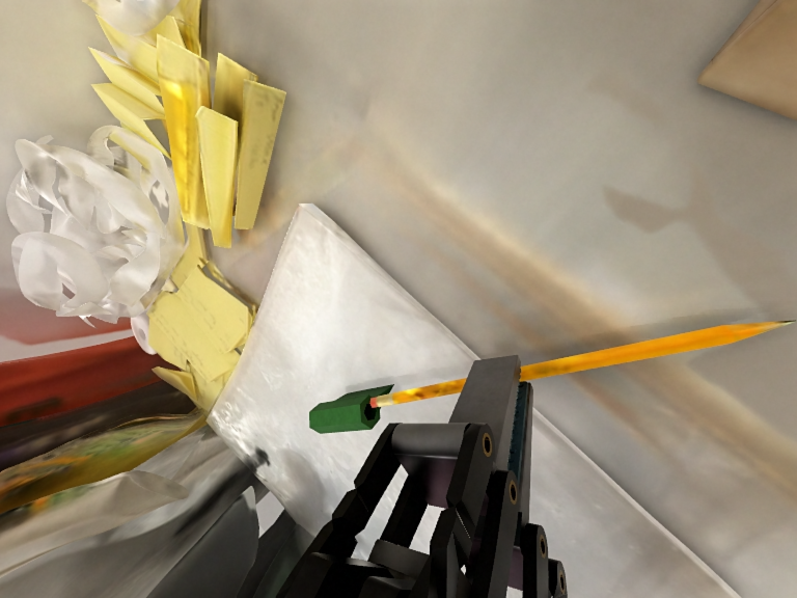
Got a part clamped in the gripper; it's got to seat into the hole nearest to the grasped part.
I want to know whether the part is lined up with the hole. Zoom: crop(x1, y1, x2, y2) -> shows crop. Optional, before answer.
crop(310, 360, 420, 470)
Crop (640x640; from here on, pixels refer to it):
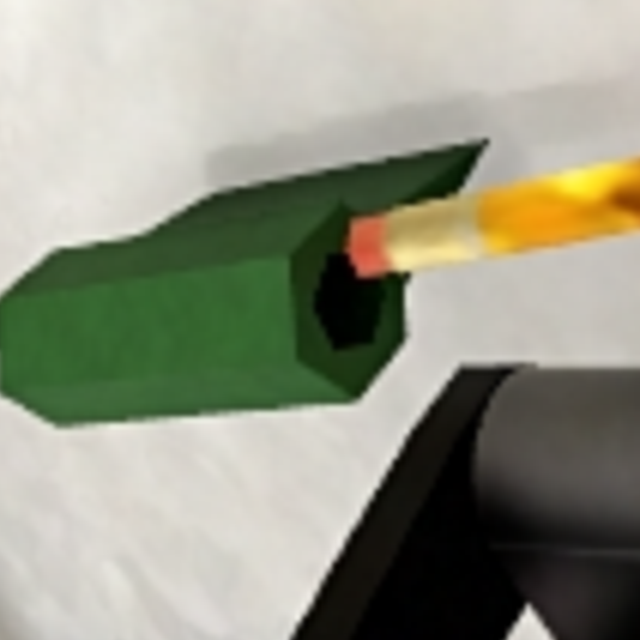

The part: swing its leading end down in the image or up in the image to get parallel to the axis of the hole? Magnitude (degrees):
Up, 2 deg

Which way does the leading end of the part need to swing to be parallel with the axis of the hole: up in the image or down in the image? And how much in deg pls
Up, 2 deg
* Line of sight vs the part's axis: 53 deg
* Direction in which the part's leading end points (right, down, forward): [-0.83, 0.32, 0.45]
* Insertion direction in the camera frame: [-0.78, 0.31, 0.54]
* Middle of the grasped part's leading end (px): [358, 248]
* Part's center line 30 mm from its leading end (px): [583, 205]
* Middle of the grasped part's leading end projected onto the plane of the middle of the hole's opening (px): [345, 251]
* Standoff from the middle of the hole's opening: 2.1 mm

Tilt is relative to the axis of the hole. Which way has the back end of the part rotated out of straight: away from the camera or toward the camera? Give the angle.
Away from the camera, 6°

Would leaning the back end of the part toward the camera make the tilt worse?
No
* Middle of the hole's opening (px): [350, 299]

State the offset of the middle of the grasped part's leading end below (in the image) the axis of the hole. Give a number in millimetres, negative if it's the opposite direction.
-5.2

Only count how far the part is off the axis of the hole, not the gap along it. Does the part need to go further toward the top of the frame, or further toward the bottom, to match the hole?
Further toward the bottom
